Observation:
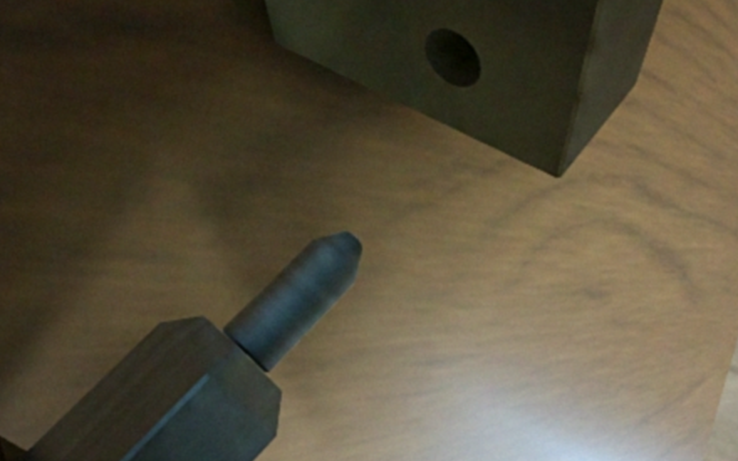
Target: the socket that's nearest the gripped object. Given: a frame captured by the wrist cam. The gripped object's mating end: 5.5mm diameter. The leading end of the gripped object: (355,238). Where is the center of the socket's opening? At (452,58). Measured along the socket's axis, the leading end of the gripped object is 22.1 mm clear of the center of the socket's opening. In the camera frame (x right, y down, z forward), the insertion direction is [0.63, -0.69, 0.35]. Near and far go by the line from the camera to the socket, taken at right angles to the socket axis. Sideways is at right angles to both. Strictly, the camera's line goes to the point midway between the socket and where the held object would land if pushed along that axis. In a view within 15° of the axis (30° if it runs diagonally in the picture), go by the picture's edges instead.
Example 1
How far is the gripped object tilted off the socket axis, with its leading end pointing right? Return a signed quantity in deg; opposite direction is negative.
1

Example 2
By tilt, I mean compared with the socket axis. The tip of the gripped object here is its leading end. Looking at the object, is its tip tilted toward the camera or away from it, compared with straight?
toward
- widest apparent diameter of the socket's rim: 67 px
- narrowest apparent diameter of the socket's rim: 44 px
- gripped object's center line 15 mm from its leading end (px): (235,361)
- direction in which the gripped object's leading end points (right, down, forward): [0.68, -0.70, 0.22]
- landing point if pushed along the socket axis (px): (491,91)
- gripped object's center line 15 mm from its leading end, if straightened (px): (239,362)
